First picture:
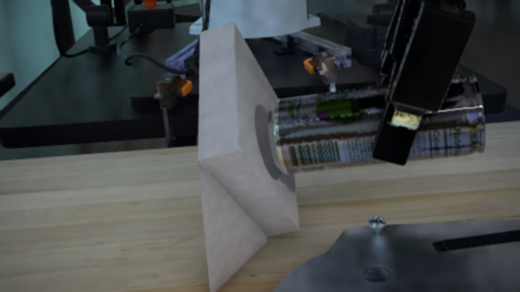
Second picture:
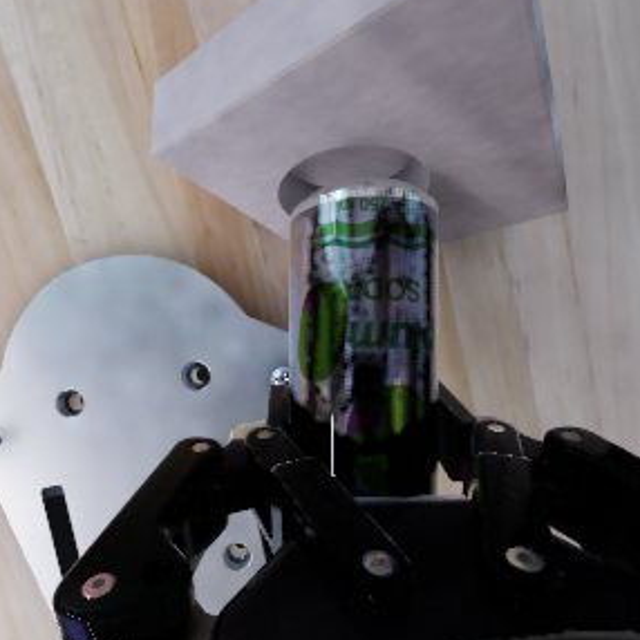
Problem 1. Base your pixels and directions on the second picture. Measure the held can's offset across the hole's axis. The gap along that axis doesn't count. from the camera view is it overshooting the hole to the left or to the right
to the right
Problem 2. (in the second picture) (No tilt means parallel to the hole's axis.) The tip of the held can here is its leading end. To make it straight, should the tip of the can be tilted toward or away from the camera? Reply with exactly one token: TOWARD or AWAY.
AWAY
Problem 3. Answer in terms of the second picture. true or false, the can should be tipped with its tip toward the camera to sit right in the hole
false
